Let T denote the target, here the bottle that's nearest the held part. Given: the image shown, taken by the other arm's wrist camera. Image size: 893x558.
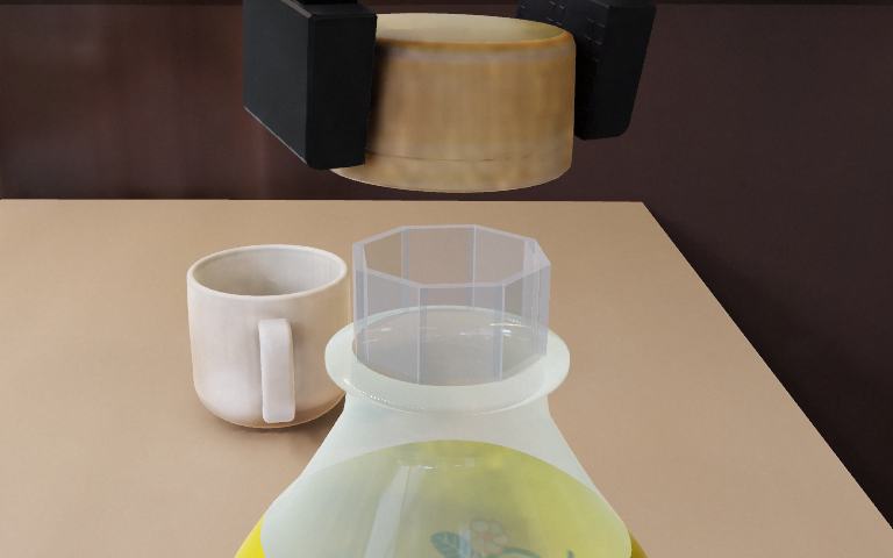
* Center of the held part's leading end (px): (444, 159)
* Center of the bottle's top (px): (449, 253)
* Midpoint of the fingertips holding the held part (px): (443, 98)
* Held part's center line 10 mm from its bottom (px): (447, 79)
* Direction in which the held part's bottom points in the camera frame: [-0.03, 0.94, 0.34]
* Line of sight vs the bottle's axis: 71.1 deg
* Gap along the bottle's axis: 12 mm
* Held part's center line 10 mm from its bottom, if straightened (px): (445, 79)
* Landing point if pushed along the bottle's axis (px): (442, 248)
